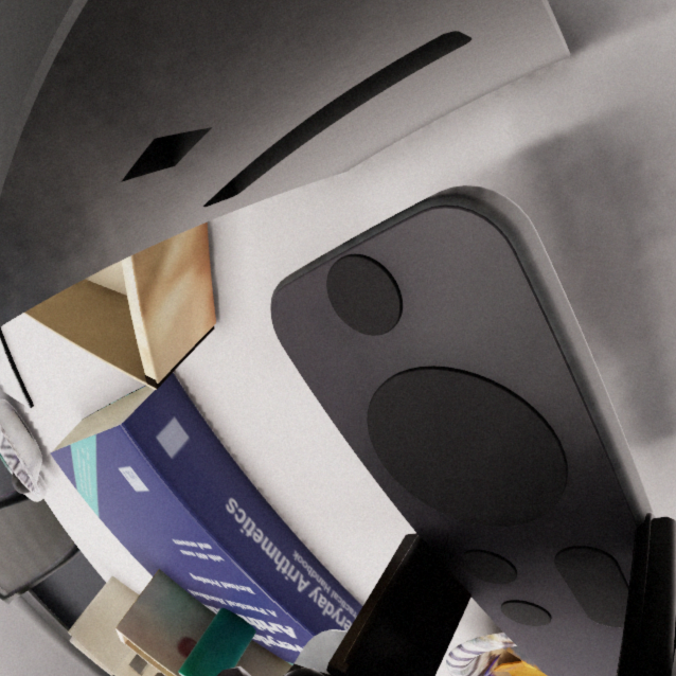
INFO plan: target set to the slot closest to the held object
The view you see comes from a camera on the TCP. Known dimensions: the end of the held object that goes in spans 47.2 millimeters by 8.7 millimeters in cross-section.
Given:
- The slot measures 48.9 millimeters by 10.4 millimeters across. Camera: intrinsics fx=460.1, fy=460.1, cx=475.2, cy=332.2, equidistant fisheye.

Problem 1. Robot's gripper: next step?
Turn the held object 6.3° clockwise, as seen from its tail end. Move the held object 3 mm right. Then guide it straight in.

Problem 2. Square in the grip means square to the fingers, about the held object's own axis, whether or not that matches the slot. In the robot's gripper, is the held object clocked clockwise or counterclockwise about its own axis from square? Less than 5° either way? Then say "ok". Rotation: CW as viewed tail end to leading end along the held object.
ok

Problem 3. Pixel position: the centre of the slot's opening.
x=315, y=125

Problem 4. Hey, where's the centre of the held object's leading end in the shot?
x=352, y=237

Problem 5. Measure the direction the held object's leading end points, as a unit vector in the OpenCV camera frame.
[-0.45, -0.84, -0.31]

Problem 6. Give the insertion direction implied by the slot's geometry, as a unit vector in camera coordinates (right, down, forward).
[-0.43, -0.84, -0.32]

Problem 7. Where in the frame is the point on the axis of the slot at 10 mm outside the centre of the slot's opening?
x=346, y=185

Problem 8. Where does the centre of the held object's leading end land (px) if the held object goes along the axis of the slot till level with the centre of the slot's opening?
x=298, y=133
